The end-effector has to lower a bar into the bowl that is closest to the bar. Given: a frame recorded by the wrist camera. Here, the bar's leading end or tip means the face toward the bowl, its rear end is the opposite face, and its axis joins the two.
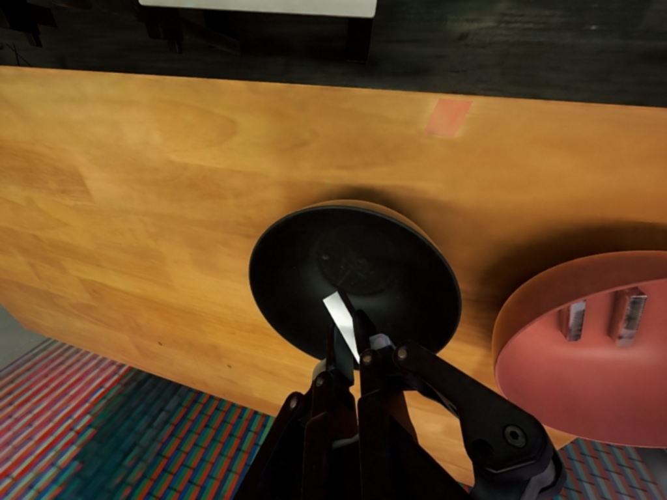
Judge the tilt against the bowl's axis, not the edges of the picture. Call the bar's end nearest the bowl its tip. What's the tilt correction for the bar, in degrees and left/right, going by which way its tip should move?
6° left
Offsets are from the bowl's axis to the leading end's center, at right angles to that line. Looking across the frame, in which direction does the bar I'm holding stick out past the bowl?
To the right.
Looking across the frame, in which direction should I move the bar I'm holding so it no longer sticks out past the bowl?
To the left.
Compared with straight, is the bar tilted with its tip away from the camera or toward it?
It's tilted with its tip away from the camera.
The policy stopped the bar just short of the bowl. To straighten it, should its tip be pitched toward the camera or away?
Its tip should be pitched toward the camera.
